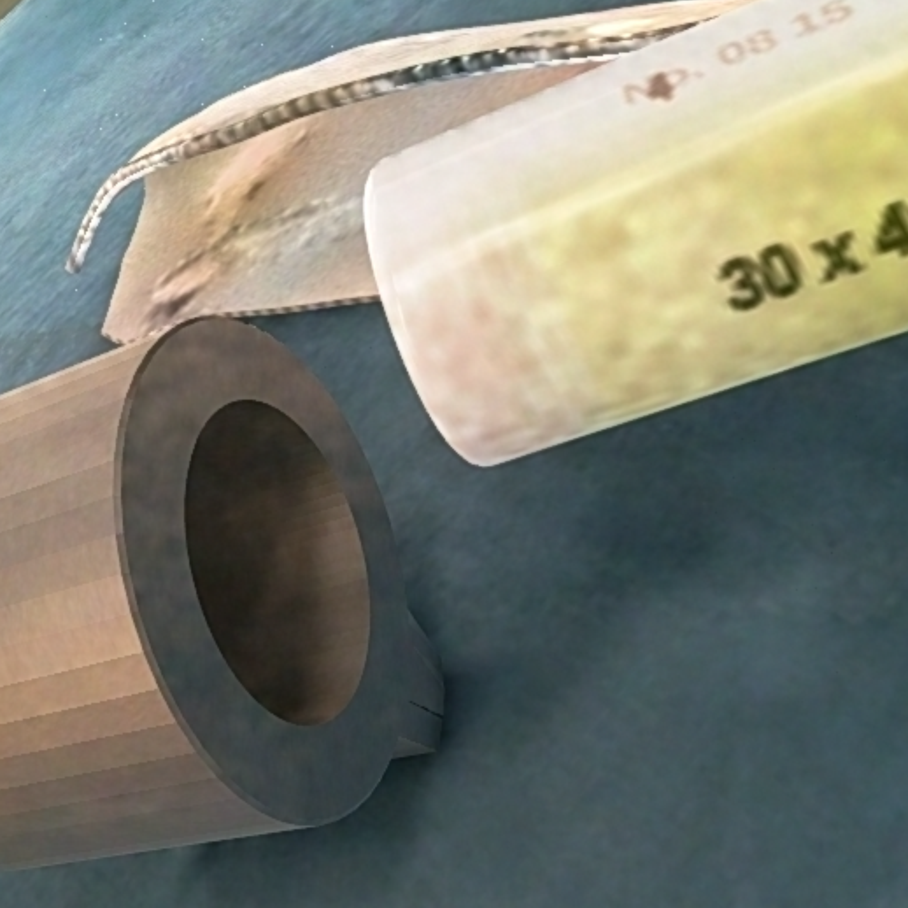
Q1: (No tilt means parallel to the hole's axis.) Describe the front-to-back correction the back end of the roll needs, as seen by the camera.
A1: Leaning toward the camera
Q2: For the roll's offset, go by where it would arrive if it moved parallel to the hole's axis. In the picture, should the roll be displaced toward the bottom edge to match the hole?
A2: Yes
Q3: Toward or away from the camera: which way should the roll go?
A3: Away from the camera
